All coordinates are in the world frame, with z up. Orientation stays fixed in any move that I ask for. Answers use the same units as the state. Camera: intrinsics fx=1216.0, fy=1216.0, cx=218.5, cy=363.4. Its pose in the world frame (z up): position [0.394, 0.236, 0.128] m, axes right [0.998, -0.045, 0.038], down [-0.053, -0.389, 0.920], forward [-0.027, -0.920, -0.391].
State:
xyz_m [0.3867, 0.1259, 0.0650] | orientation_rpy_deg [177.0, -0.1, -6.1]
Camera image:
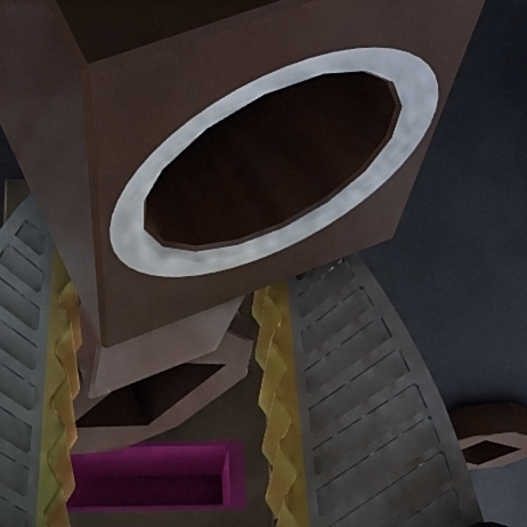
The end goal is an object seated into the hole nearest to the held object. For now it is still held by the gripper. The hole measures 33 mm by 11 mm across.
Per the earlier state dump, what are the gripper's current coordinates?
[0.3867, 0.1259, 0.0650]
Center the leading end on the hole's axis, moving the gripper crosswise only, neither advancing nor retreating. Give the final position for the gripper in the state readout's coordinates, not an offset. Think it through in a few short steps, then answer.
Now at [0.3867, 0.1259, 0.0650]
Move by [0.0005, -0.0001, 0.0002]
x: 0.3867 + 0.0005 = 0.3872
y: 0.1259 - 0.0001 = 0.1258
z: 0.0650 + 0.0002 = 0.0652
Answer: [0.3872, 0.1258, 0.0652]
